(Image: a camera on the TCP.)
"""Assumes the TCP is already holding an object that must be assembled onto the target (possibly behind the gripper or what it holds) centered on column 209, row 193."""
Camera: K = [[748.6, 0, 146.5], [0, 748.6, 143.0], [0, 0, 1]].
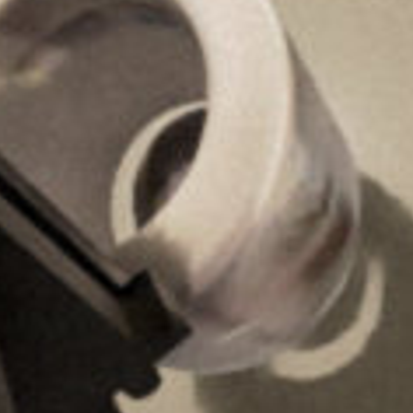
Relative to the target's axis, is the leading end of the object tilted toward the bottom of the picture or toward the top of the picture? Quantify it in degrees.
Down, 4°
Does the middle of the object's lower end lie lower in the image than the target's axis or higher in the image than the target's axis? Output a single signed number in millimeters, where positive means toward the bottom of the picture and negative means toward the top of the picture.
3.9
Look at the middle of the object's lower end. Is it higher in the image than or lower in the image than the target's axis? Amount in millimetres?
Lower, 3.9 mm
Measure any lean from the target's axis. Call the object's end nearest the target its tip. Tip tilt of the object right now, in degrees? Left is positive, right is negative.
-3°
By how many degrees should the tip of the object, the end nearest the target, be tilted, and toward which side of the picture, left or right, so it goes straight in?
3° to the left
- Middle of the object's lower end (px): [202, 201]
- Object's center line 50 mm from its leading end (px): [152, 160]
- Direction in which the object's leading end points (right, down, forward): [0.38, 0.32, 0.87]
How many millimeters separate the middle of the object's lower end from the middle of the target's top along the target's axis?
Unclear at this size: roughly 0 to 28 mm. A closer look would help.
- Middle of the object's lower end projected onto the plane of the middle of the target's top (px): [206, 204]
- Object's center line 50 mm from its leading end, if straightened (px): [160, 170]
